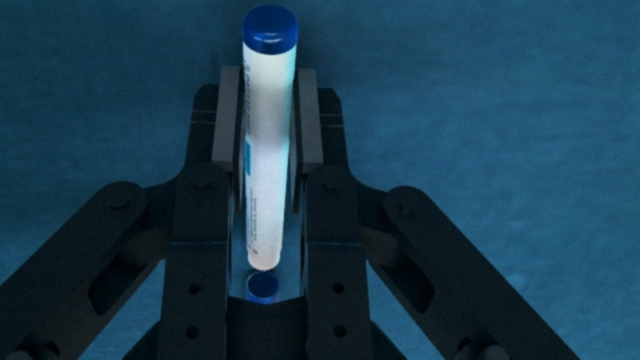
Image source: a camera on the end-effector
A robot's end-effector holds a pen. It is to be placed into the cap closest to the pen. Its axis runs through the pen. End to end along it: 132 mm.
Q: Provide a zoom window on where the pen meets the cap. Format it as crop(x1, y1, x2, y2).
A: crop(220, 210, 340, 330)
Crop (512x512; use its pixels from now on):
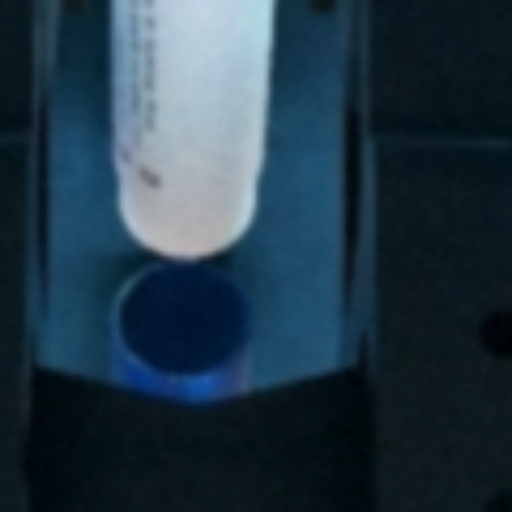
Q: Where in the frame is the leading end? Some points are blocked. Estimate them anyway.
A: [185, 257]
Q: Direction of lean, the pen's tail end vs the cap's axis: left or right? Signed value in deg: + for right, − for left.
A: 0
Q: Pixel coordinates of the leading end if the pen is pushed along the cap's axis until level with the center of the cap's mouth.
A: [183, 336]
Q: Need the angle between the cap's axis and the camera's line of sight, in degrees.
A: 33°
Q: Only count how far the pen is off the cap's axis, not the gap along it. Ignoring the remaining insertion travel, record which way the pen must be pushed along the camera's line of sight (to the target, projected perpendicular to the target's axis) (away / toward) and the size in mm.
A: Away, 2 mm
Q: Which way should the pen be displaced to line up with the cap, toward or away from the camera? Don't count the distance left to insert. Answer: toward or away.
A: away
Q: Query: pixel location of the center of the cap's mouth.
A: [182, 317]
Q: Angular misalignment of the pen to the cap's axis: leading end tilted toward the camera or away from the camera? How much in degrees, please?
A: Away, 6°
